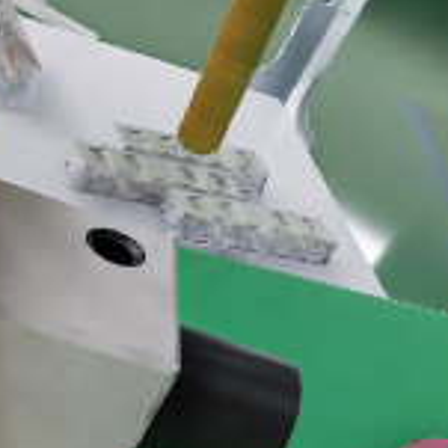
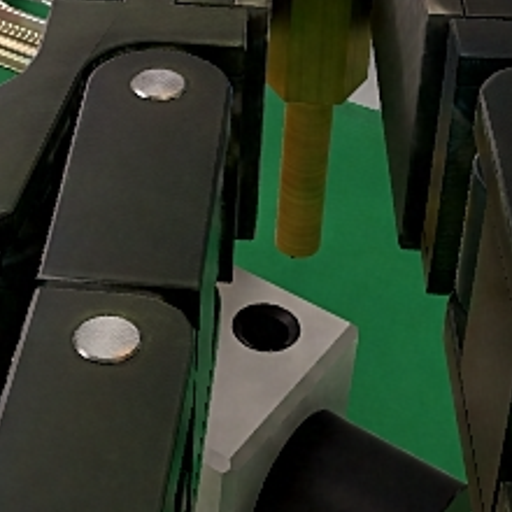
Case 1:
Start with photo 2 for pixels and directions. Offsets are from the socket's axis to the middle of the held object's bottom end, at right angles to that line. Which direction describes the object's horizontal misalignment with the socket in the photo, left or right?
Right
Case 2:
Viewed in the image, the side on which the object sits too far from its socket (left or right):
Right
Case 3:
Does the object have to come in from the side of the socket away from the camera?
No
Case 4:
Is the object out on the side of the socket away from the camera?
No
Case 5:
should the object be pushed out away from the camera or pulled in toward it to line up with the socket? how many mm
pushed out away from the camera, 2.5 mm
